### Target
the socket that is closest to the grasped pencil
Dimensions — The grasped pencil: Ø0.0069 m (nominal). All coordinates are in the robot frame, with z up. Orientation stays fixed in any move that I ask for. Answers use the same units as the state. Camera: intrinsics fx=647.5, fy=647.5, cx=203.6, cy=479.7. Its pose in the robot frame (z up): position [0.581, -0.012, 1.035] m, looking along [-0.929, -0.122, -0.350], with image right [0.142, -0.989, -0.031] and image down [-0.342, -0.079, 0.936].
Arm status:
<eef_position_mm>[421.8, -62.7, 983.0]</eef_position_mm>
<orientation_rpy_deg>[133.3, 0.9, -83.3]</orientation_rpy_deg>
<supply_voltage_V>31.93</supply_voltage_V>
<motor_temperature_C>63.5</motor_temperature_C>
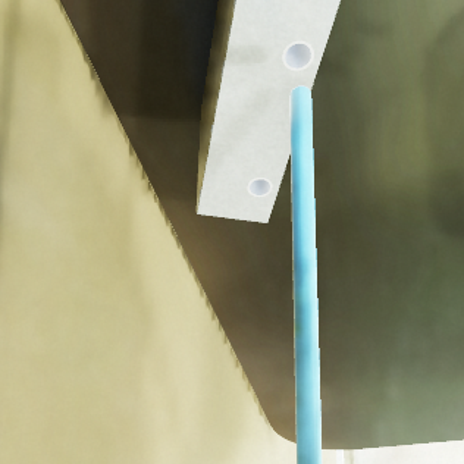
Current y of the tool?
-62.7 mm
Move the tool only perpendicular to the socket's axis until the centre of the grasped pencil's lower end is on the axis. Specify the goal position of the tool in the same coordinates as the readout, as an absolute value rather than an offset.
[421.9, -62.2, 983.0]
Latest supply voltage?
31.93 V
